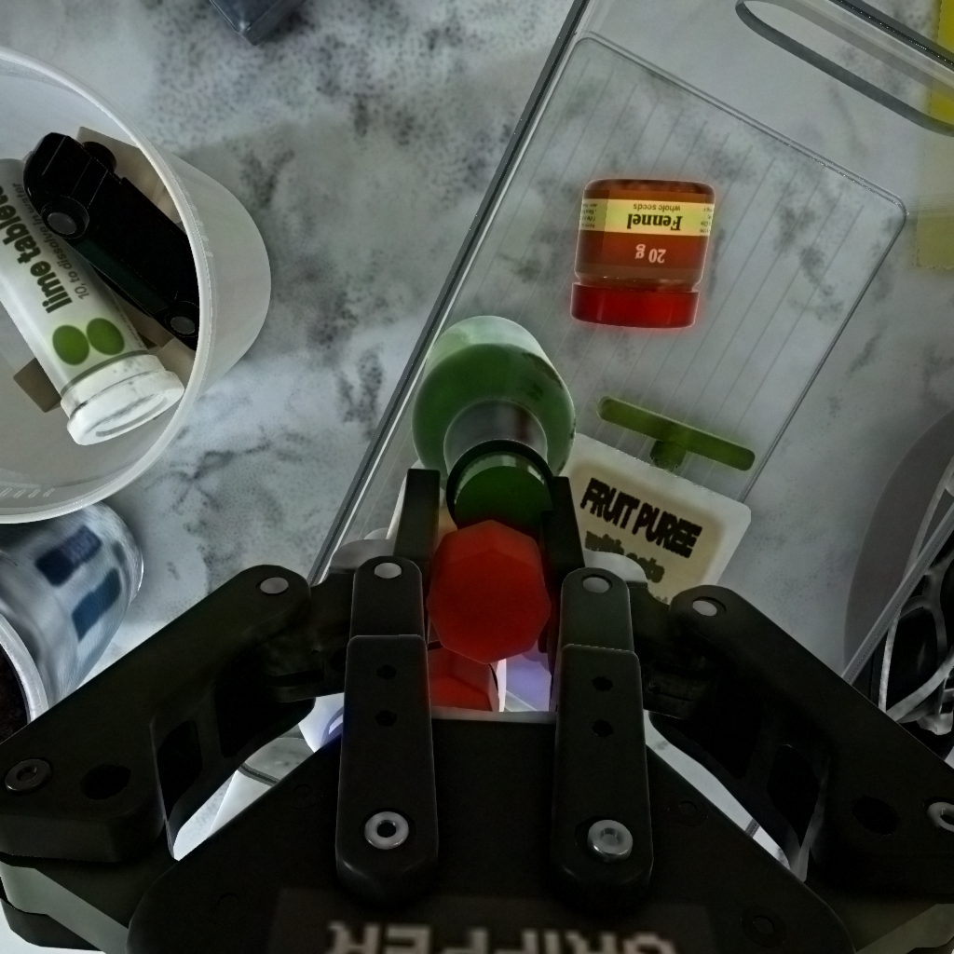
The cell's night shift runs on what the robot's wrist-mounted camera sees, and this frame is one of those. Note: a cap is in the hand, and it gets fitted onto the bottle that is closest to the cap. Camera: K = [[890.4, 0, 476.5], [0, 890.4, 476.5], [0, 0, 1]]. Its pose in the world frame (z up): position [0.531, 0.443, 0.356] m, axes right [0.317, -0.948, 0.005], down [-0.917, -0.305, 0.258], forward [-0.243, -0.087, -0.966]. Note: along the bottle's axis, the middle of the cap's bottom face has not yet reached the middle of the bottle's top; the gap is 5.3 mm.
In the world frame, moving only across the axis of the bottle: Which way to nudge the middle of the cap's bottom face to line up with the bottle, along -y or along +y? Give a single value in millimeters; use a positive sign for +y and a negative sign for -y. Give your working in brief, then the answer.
Move right ≈ 4.3 mm, along [0.39, -0.92, 0.00]
Move farther from the camera ≈ -11.4 mm, along [-0.92, -0.39, 0.00]
y: 4.3 × -0.92 + -11.4 × -0.39 = 0.5 mm
Final answer: 0.5
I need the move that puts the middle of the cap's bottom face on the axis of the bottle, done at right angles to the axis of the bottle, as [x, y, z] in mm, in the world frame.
[12.2, 0.4, 0.0]
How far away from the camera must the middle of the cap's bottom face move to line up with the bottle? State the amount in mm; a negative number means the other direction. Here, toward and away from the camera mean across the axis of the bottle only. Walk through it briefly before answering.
Leading end at (487, 577), bottle at (503, 513)
Gap along the axis ≈ 5.3 mm
Pushed straight on, it lands at (486, 567)
Its miss has a component of 52.7 px farther from the camera
Scale that way ≈ 4.62 px/mm
Offset = 52.7 / 4.62 = 11.4 mm
Final answer: -11.4
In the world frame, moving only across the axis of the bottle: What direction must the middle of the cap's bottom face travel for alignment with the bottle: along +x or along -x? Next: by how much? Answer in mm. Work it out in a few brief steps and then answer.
Move right ≈ 4.3 mm, along [0.39, -0.92, 0.00]
Move farther from the camera ≈ -11.4 mm, along [-0.92, -0.39, 0.00]
x: 4.3 × 0.39 + -11.4 × -0.92 = 12.2 mm
Final answer: 12.2 mm +x
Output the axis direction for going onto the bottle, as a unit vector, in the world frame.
[0.00, 0.00, -1.00]
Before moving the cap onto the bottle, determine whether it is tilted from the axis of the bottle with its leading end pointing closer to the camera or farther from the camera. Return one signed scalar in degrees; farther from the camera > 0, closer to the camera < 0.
-3
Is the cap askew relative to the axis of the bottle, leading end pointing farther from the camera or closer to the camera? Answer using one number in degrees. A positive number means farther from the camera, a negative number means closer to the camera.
-3
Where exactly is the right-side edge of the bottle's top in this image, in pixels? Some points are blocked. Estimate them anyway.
(553, 509)
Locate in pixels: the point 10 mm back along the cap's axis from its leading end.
(488, 598)
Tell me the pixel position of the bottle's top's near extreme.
(500, 465)
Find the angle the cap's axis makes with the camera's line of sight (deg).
24
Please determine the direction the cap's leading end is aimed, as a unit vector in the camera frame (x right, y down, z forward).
[-0.01, -0.30, 0.95]
